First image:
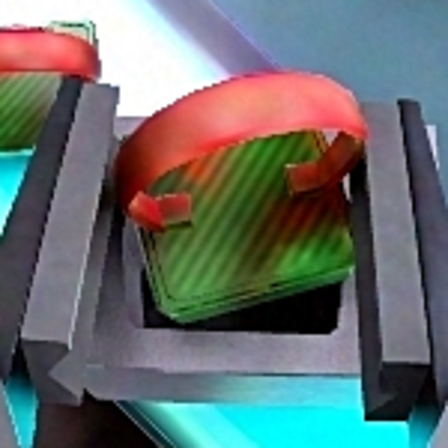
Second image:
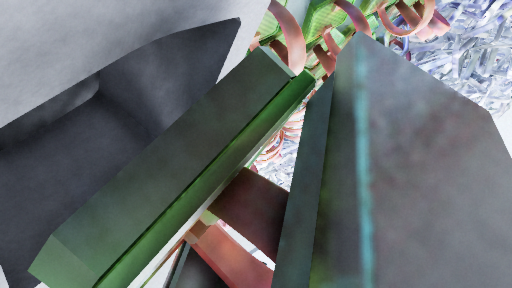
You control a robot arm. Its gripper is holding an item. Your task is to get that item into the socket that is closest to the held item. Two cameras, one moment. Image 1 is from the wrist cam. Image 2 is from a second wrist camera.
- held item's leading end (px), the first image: [238, 215]
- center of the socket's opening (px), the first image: [236, 238]
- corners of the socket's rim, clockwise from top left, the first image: [132, 148], [350, 154], [351, 335], [114, 327]
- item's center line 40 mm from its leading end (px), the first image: [245, 127]
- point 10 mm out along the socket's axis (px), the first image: [234, 222]
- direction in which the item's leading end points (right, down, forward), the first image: [-0.11, 0.43, 0.89]
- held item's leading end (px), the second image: [165, 173]
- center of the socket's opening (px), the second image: [127, 161]
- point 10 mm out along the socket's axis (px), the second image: [171, 200]
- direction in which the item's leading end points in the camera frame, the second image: [-0.75, -0.66, 0.04]
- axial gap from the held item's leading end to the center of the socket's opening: 5.6 mm
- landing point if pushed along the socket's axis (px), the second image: [141, 153]
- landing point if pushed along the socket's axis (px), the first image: [239, 224]
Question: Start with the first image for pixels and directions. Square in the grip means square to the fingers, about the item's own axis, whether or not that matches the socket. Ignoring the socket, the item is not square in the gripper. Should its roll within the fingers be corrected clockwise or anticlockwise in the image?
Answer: Clockwise
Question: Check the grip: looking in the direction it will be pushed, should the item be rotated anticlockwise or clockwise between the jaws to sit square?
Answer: It should be rotated clockwise between the jaws.
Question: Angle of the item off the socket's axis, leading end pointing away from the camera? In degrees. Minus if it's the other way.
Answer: -1
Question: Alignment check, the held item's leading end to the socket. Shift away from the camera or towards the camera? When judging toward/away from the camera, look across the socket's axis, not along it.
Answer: towards
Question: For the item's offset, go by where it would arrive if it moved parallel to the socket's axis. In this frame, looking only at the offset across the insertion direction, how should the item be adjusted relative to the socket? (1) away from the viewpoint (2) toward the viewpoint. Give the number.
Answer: 2
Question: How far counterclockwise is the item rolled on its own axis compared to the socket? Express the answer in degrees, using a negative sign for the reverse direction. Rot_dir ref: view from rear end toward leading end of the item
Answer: 19
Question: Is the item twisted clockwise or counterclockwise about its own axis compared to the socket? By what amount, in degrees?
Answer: counterclockwise, 19°
